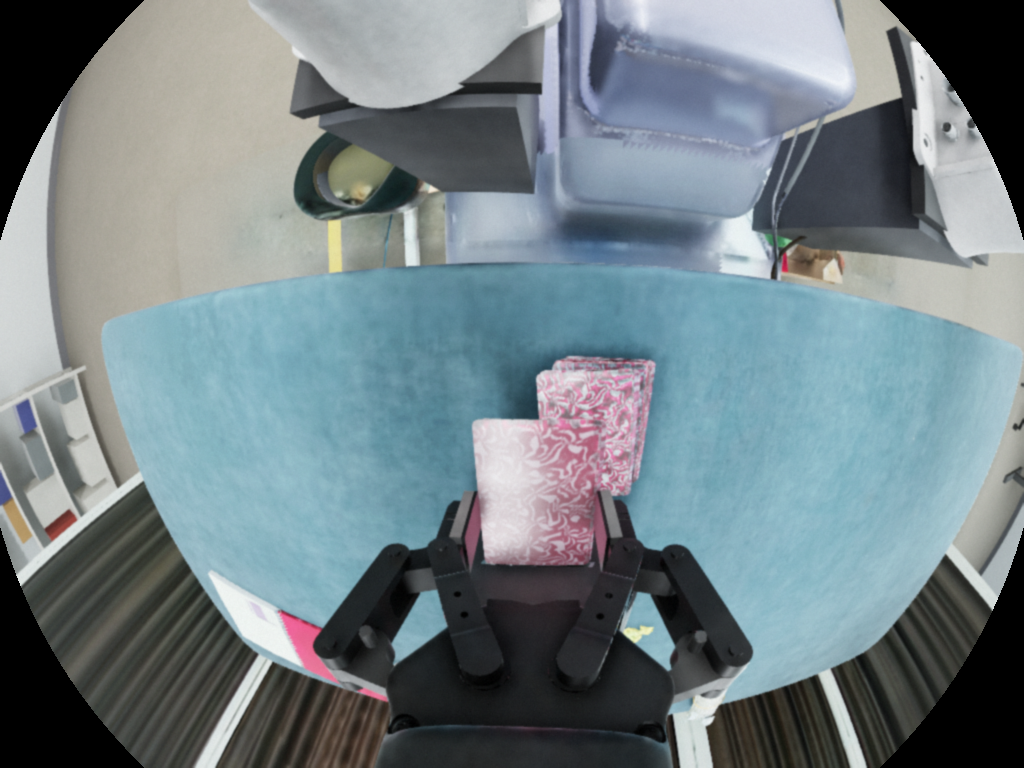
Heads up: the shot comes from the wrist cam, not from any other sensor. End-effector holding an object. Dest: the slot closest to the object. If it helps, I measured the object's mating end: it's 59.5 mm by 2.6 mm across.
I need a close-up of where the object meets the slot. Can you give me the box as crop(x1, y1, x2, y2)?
crop(360, 330, 620, 590)
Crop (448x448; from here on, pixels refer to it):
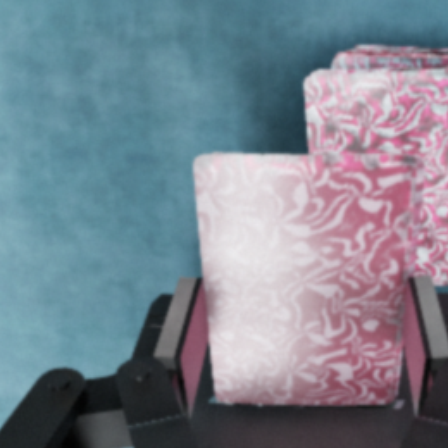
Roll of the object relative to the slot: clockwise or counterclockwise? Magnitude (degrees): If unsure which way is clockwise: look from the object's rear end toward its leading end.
1° counterclockwise
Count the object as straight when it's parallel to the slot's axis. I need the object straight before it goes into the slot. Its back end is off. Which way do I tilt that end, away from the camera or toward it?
Toward the camera.
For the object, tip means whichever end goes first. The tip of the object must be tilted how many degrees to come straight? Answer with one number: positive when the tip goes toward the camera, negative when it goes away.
-2°
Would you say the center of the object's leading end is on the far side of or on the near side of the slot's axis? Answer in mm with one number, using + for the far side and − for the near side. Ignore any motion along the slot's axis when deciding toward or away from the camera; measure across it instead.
-3.5
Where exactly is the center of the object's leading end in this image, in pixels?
[306, 404]
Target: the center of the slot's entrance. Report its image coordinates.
[306, 403]
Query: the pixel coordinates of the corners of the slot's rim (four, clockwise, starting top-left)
[217, 395], [396, 400], [397, 408], [216, 402]
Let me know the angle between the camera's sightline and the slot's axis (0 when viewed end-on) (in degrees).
42
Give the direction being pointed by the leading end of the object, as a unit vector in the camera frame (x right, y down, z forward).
[0.02, 0.95, 0.31]
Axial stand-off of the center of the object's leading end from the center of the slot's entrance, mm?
3.3 mm
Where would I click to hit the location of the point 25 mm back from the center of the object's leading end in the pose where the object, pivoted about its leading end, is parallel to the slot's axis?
[308, 350]
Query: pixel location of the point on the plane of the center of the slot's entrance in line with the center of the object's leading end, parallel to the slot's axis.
[306, 411]
